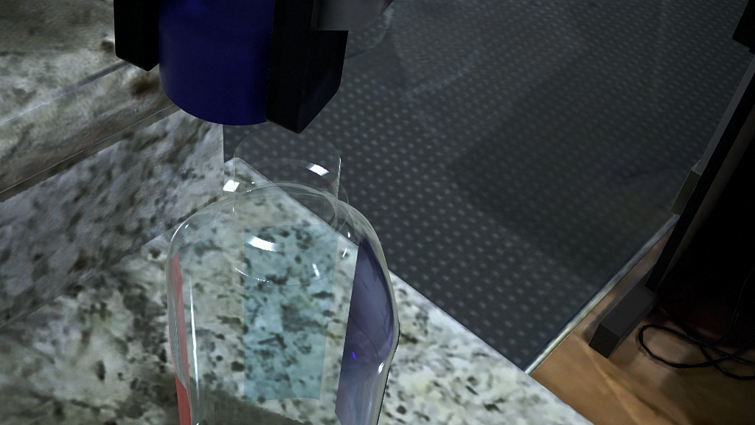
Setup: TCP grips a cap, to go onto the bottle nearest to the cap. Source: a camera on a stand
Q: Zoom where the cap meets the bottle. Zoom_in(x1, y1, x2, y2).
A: zoom_in(40, 0, 390, 350)
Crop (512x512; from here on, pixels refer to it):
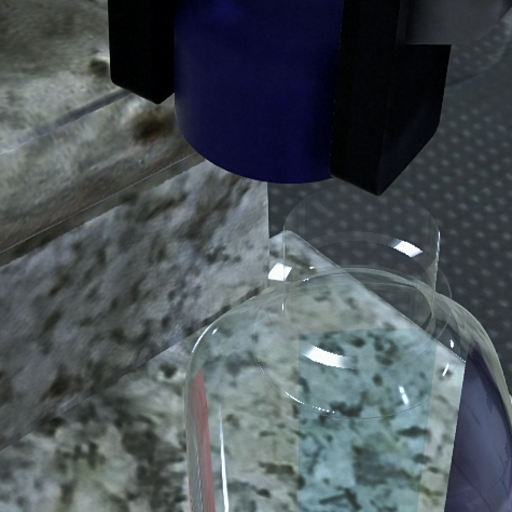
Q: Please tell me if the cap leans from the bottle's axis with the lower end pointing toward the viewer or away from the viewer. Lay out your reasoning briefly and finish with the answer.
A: If it were straight, the cap would be seen about 53° from end-on
It's seen about 50° from end-on
Its back end leans 53 - 50 = 3° toward the viewer, so its lower end points away from the viewer
So: Away
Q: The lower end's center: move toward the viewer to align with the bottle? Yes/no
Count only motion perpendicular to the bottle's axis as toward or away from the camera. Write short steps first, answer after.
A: Lower end at [283, 112], bottle at [362, 234]
Gap along the axis ≈ 22.7 mm
Pushed straight on, it lands at [285, 226]
Its miss has a component of 6.3 px away from the viewer
Scale that way ≈ 4.17 px/mm
Offset = 6.3 / 4.17 = 1.5 mm
So: Yes
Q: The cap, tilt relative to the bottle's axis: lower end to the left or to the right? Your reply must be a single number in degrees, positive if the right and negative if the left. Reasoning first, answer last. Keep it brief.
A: Lower end at [283, 112]
10 mm back along its center line: [285, 58]
If it were straight, that would be at [282, 56]
The difference has a component of 3.9 px to the right
At about 7.1 px/mm, that's 3.9 / 7.1 = 0.5 mm
Its back end leans asin(0.5 / 10) = 3° that way, so its lower end points to the left
So: -3
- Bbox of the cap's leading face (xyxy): [175, 47, 388, 185]
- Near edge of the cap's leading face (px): [279, 185]
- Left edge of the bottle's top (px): [281, 232]
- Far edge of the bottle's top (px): [361, 183]
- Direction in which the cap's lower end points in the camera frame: [-0.16, 0.65, 0.74]
